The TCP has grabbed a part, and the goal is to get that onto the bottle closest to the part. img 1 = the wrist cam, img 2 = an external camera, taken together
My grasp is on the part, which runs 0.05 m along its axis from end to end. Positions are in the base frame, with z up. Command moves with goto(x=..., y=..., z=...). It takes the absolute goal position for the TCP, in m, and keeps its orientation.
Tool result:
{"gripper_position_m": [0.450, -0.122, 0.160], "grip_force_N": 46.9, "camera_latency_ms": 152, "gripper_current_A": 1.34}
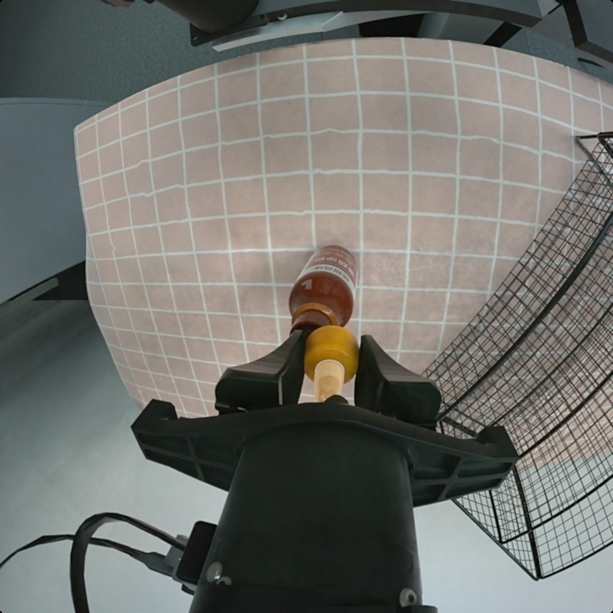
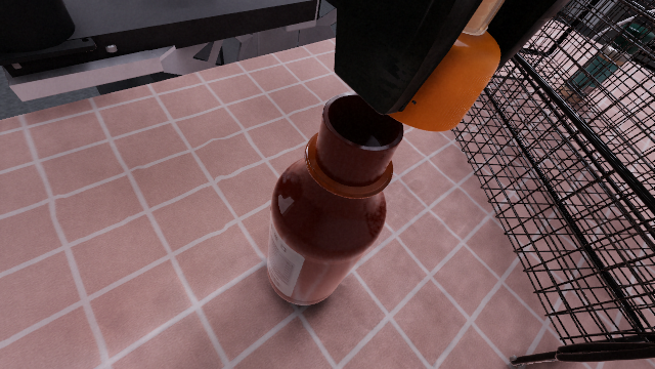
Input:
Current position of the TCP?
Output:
[0.450, -0.122, 0.160]

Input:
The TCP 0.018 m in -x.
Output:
goto(x=0.432, y=-0.122, z=0.160)

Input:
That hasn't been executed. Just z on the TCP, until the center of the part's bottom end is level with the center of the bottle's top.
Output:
goto(x=0.450, y=-0.122, z=0.155)
